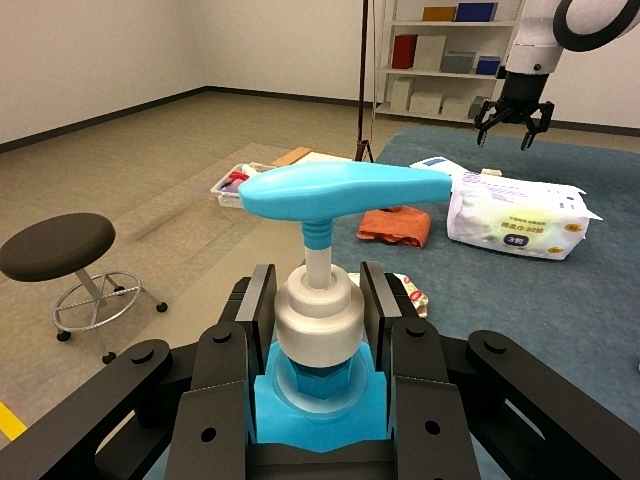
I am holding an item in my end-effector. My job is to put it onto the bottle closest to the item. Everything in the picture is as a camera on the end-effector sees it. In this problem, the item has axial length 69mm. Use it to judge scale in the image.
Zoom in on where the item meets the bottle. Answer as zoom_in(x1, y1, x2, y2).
zoom_in(120, 70, 500, 450)
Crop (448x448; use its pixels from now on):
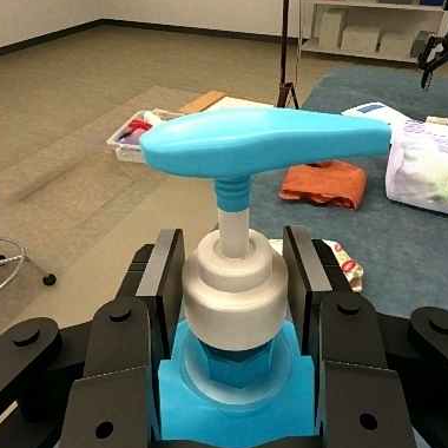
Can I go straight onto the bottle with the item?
No. Tilt the item's tail end 7° nearer to the camera, pivoting on its leading end. Shift the item 2.3 mm nearer to the camera. Then guide it straight on.
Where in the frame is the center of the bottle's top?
(235, 326)
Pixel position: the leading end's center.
(235, 306)
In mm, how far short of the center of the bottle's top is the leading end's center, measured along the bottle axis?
9.0 mm
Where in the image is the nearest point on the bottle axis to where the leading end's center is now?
(235, 312)
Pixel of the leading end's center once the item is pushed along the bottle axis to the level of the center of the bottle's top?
(236, 321)
